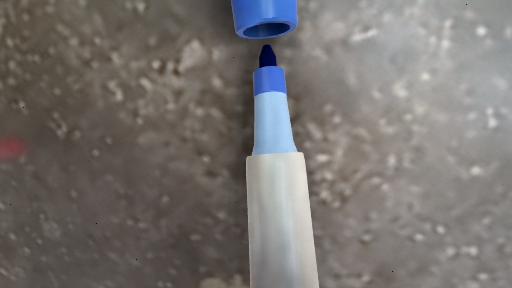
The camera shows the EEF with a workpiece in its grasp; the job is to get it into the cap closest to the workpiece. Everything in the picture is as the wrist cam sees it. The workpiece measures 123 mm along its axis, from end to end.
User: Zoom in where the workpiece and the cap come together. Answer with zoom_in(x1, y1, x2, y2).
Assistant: zoom_in(190, 0, 350, 160)
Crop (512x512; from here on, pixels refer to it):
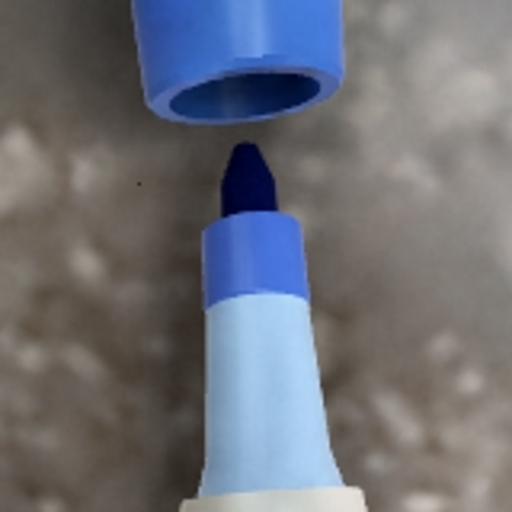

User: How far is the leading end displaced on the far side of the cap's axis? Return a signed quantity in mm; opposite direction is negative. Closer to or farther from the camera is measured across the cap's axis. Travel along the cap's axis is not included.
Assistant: 2

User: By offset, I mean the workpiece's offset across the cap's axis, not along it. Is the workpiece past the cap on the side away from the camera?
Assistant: Yes

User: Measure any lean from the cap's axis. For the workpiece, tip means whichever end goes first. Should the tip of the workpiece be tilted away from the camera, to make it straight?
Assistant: No

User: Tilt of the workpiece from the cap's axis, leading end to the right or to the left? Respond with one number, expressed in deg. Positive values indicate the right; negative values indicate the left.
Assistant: 0.7
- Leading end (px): (244, 145)
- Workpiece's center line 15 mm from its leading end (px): (258, 333)
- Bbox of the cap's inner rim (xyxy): [169, 72, 320, 119]
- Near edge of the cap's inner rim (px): (242, 74)
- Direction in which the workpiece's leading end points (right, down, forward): [-0.07, -0.99, 0.11]
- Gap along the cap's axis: 3 mm
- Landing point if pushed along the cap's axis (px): (241, 105)
